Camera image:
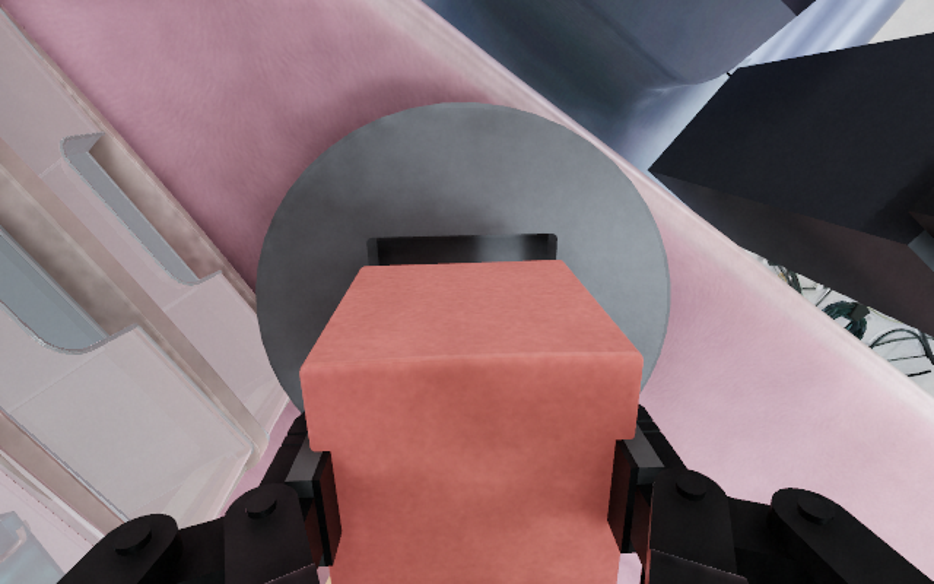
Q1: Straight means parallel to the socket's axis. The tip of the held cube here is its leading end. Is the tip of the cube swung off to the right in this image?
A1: No.
